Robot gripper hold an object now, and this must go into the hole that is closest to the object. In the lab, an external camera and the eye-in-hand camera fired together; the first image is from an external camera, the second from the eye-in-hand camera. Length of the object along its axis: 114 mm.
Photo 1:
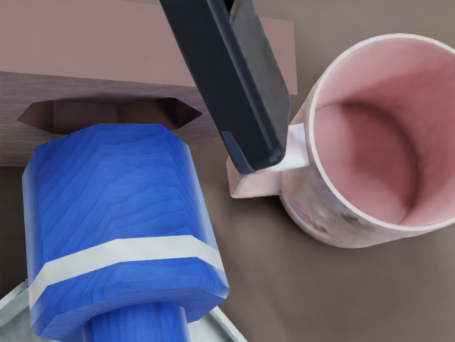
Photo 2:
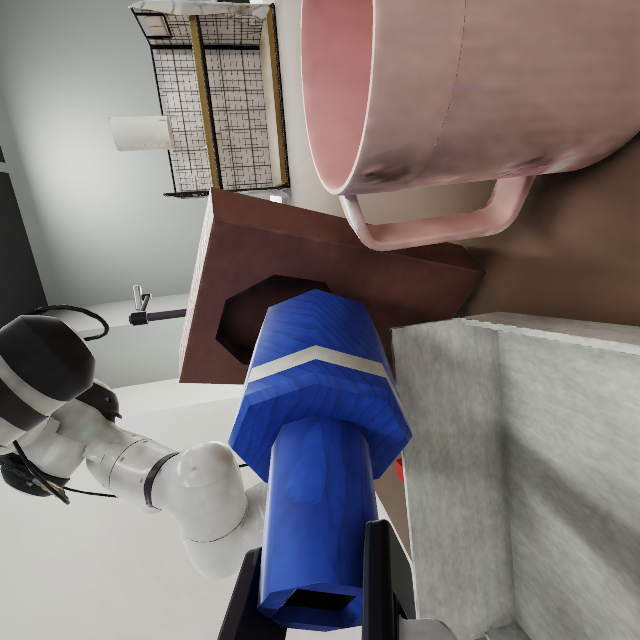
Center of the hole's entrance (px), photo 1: [110, 117]
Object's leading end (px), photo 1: [105, 160]
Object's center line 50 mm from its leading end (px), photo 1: [127, 285]
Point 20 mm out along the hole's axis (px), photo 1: [111, 171]
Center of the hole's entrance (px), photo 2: [281, 326]
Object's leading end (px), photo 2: [318, 341]
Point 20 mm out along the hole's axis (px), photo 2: [288, 354]
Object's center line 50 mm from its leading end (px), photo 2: [319, 420]
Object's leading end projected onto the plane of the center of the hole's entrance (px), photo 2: [312, 324]
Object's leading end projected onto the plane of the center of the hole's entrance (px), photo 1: [105, 127]

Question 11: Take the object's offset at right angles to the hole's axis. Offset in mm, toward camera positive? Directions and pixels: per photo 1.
-17 mm

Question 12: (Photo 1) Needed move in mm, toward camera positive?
17 mm

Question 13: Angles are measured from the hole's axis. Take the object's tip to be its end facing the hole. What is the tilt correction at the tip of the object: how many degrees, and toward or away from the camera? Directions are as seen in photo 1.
13.4° toward the camera

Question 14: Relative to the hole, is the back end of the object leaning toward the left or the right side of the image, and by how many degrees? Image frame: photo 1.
Toward the right side, 7.7 degrees

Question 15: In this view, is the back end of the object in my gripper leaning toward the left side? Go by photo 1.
No

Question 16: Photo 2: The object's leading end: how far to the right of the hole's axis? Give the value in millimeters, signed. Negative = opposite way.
16

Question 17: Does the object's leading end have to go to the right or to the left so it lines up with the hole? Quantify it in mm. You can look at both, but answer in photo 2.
Left, 16 mm
